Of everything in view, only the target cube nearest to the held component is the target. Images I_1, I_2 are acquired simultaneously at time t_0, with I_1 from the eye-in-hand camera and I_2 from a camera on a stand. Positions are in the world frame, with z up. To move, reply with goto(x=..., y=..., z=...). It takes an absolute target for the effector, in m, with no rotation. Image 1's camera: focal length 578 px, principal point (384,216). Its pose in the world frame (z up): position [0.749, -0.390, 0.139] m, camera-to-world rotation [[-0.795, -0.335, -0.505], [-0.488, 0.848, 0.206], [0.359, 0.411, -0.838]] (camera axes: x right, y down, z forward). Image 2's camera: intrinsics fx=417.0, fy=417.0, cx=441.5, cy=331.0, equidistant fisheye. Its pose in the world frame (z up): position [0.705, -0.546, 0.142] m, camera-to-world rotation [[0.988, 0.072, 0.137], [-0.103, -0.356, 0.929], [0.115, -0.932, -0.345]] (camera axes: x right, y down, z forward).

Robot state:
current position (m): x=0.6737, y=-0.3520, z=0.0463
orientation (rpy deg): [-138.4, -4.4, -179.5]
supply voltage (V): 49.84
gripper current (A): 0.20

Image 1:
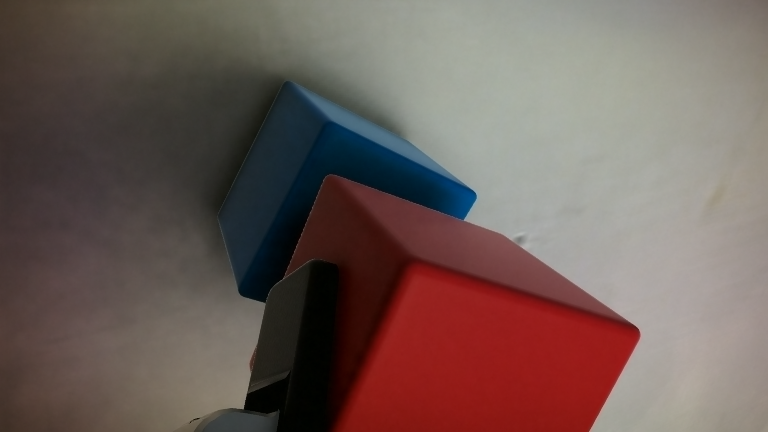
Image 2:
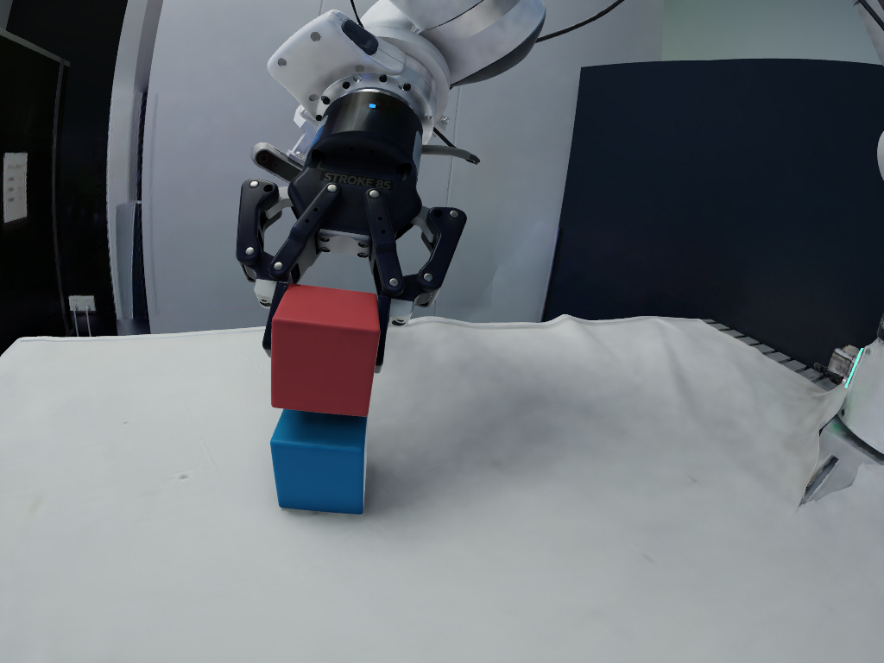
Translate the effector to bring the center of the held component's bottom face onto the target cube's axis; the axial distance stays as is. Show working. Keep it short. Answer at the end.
Now at x=0.6737, y=-0.3520, z=0.0463
Move by x=0.0007, y=-0.0054, z=0.0000
x: 0.6737 + 0.0007 = 0.6744
y: -0.3520 - 0.0054 = -0.3574
z: 0.0463 + 0.0000 = 0.0463
Final answer: goto(x=0.6744, y=-0.3574, z=0.0463)
